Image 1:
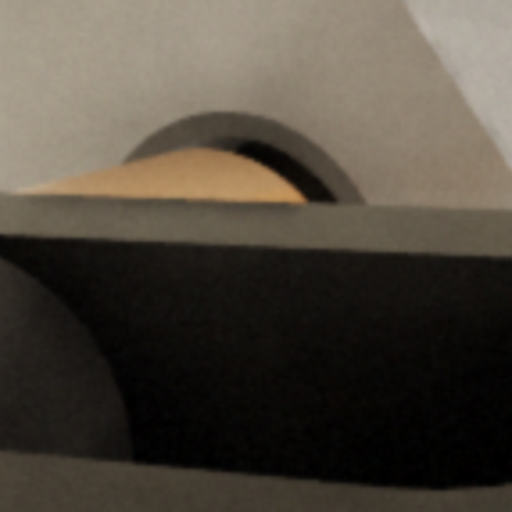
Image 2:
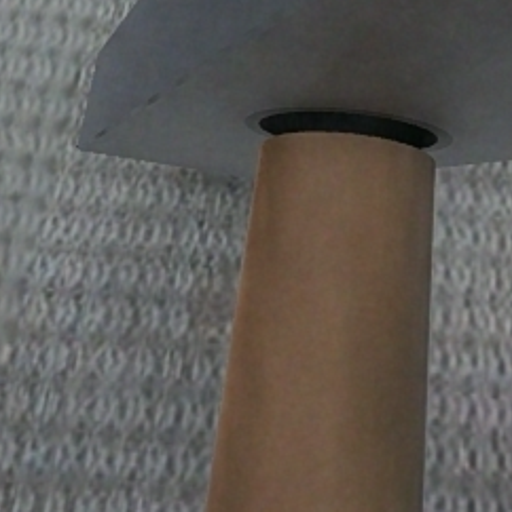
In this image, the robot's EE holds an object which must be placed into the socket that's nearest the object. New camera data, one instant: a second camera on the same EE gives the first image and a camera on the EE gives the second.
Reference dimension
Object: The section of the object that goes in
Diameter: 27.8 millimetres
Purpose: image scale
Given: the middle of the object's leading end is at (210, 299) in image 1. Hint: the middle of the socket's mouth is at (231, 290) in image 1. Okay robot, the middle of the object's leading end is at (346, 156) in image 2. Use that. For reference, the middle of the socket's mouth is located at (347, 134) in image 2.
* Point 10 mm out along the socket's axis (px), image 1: (171, 308)
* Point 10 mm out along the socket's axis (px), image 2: (341, 196)
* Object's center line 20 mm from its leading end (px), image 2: (334, 288)
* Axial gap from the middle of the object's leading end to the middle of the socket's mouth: 3.6 mm
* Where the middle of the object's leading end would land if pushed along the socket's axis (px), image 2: (348, 134)
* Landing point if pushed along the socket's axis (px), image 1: (231, 293)
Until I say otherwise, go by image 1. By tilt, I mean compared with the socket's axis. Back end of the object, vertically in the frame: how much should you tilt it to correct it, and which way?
2°, up
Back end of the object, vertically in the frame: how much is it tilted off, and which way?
2°, down
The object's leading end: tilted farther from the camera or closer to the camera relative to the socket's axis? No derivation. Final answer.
Farther
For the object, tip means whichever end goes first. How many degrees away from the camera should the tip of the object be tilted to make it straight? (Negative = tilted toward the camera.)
-3°
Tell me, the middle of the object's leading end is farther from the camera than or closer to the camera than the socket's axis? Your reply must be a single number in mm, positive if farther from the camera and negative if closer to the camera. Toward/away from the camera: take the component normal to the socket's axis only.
+0.1
